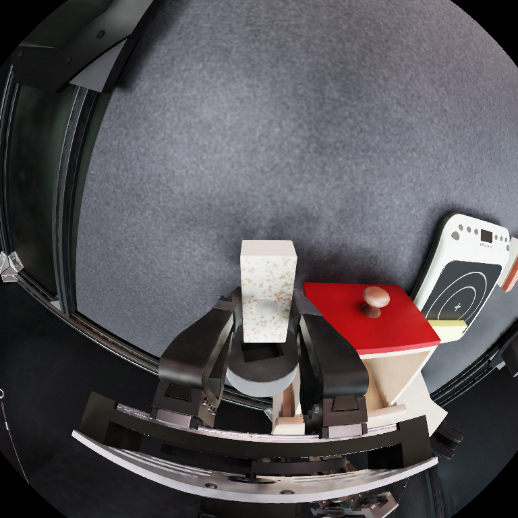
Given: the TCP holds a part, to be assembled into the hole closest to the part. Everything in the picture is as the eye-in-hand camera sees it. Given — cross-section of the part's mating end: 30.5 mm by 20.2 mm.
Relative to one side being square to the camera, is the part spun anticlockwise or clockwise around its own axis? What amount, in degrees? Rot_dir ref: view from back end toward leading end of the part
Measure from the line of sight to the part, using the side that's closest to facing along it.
Anticlockwise, 4 deg
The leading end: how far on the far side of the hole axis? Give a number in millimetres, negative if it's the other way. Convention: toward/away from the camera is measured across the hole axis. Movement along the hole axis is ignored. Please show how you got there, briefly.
Leading end at [264, 332], hole at [261, 348]
Gap along the axis ≈ 24.8 mm
Pushed straight in, it lands at [263, 351]
Its miss has a component of 2.7 px nearer to the camera
Scale that way ≈ 0.94 px/mm
Offset = 2.7 / 0.94 = 2.9 mm
So: -2.9
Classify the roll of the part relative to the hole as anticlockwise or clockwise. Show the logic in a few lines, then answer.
Across its leading end, its midline runs from [244, 332] to [284, 332]
Matched to the hole, that would run from [244, 335] to [283, 329]
So it's rolled about 12° clockwise
So: Clockwise
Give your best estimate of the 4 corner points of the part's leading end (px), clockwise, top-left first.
[244, 323], [283, 322], [285, 342], [243, 343]
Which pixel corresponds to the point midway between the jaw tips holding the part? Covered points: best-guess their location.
[266, 287]
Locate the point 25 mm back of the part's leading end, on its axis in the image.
[265, 309]
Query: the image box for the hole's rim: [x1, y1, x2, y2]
[239, 335, 284, 362]
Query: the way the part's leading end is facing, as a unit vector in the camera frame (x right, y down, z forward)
[-0.01, 0.86, 0.51]
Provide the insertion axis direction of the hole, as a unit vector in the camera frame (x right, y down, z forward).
[-0.02, 0.86, 0.52]
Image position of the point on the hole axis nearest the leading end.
[262, 329]
